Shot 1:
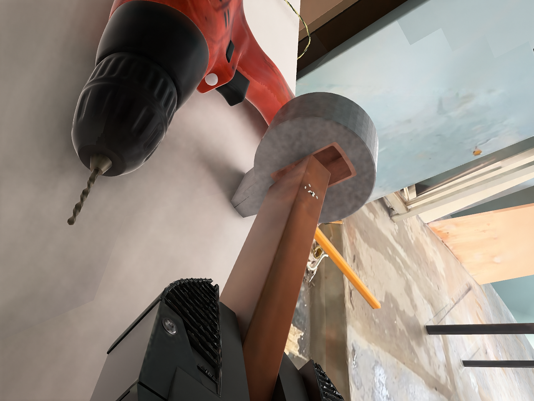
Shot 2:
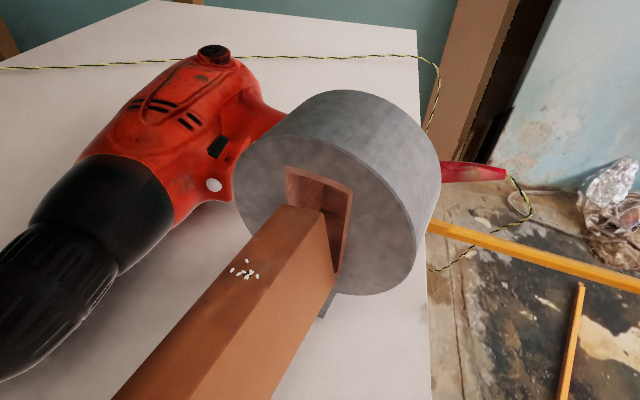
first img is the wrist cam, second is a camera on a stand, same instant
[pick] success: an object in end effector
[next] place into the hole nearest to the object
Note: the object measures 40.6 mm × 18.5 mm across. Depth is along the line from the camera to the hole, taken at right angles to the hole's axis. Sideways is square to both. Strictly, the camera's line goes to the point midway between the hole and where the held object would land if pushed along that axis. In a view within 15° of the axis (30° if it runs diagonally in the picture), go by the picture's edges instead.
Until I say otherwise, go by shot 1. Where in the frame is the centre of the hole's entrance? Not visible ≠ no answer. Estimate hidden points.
(312, 174)

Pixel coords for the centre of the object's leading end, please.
(299, 181)

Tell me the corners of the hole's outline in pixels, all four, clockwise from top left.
(273, 174), (334, 144), (353, 174), (293, 201)

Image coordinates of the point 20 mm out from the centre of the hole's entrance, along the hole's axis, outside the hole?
(307, 191)

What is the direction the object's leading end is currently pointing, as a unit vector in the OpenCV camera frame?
[0.25, -0.57, 0.79]

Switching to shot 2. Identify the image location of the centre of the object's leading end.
(309, 245)

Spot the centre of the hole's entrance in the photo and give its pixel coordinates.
(314, 226)

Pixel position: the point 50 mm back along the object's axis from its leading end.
(233, 357)

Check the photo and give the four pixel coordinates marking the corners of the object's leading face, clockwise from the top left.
(280, 202), (323, 212), (335, 284), (298, 272)

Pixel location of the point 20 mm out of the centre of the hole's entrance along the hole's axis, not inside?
(288, 263)

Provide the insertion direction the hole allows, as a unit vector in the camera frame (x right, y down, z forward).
[0.45, -0.58, 0.68]

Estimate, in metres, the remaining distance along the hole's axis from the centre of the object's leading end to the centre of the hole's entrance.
0.002 m

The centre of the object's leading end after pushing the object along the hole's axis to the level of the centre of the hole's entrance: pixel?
(312, 242)

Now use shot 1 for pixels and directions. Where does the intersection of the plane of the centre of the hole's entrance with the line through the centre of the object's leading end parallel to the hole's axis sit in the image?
(299, 179)

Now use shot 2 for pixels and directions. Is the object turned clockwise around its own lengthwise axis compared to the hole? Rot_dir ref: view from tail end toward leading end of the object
No

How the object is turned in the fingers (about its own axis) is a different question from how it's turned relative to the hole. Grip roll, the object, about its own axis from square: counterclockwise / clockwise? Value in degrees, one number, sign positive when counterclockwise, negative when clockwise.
-0.9

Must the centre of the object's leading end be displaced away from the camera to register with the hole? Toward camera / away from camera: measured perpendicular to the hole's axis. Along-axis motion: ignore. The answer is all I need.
No

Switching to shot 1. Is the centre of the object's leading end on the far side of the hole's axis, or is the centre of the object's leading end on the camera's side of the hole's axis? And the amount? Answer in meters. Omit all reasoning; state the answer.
Far side, 0.007 m

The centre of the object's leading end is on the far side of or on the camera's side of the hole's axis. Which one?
Far side

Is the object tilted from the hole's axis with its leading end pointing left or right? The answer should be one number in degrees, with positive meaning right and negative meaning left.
0.7
